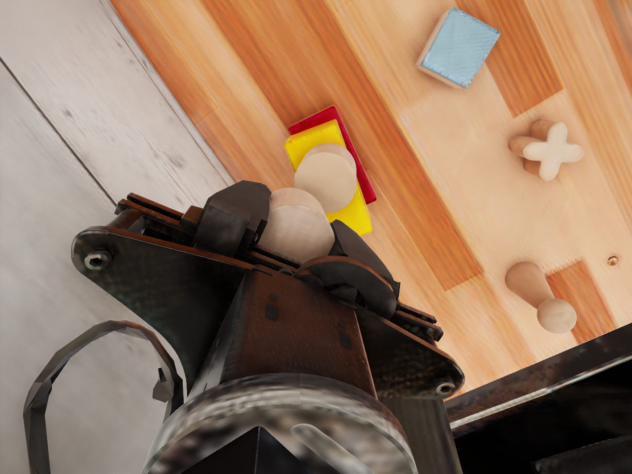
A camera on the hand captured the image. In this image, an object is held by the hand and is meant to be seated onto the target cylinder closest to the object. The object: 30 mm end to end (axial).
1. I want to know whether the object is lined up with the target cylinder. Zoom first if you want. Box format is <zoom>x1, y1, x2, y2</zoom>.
<zoom>190, 70, 400, 280</zoom>
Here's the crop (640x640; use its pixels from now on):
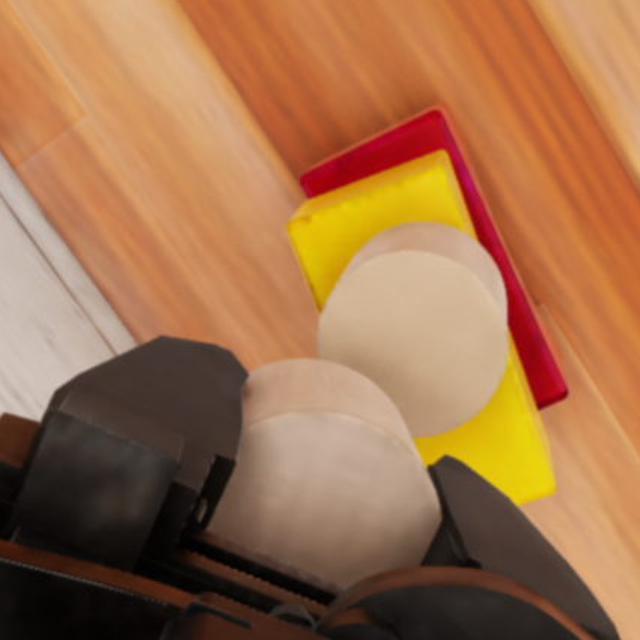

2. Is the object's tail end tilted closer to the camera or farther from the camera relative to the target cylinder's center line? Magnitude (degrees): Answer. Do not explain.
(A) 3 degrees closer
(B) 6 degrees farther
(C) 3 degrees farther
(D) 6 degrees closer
D

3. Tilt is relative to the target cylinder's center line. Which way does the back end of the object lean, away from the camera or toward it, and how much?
Toward the camera, 6 degrees.

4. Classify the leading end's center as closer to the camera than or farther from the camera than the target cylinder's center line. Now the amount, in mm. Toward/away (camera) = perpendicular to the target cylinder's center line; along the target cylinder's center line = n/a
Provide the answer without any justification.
farther, 14.1 mm

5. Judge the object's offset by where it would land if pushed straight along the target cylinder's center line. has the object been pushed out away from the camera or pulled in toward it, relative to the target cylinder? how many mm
pushed out away from the camera, 14.1 mm

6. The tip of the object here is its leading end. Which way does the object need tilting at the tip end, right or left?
Right

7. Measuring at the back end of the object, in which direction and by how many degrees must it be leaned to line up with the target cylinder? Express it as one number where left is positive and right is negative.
+9°

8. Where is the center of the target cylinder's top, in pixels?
(411, 347)

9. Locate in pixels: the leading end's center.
(303, 465)

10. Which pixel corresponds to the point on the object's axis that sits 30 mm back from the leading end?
(312, 539)

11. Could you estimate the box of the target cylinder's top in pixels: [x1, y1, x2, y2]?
[315, 249, 508, 438]

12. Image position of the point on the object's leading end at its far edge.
(269, 564)

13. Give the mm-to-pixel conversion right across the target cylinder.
6.8

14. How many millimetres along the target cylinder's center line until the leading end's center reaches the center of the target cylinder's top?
Can't tell exactly from nearly end-on: probably 10 to 30 mm. A look from the side would help.

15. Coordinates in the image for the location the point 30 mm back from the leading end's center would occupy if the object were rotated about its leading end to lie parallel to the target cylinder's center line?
(264, 553)

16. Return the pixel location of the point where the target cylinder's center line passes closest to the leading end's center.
(399, 391)

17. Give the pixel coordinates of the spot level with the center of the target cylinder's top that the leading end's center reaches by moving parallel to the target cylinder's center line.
(326, 413)

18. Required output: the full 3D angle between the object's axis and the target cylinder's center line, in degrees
11 degrees
